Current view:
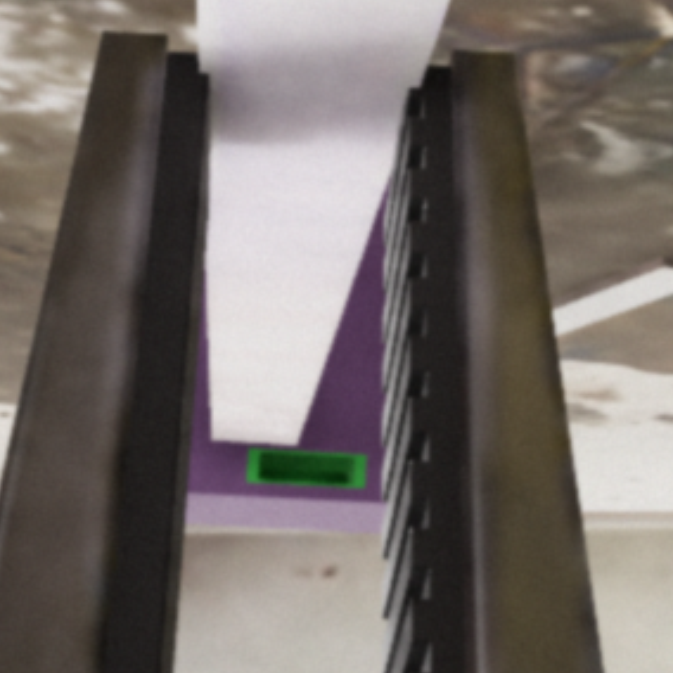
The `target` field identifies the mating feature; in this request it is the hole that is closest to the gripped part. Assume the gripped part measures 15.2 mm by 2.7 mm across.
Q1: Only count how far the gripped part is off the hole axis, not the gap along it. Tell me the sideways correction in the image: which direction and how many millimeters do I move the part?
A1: Right, 9.7 mm
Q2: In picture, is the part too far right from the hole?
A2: No
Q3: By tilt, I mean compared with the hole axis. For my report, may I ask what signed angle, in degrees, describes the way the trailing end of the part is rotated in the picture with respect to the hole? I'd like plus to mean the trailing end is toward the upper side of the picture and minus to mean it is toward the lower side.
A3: -3°
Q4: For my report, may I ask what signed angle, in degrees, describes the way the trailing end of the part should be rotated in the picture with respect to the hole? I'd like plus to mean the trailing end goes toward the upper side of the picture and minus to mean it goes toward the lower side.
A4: +3°
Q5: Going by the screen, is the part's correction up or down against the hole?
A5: The correction is down on the screen.
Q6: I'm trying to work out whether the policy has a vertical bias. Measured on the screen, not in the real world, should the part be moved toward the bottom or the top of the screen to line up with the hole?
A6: Bottom
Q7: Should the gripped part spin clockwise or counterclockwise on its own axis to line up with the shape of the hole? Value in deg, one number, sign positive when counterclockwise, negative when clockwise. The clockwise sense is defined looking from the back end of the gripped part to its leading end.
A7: 0
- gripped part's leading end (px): [254, 434]
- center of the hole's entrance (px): [306, 468]
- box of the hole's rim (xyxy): [258, 452, 355, 484]
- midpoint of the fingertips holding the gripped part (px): [302, 160]
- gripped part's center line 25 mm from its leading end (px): [257, 415]
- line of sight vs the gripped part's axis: 7°
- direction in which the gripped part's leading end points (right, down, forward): [-0.10, 0.33, 0.94]
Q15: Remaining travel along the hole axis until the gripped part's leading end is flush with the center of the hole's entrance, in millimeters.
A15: Hard to tell from nearly end-on: about 0 to 23 mm. A side view would help.
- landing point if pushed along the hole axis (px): [254, 439]
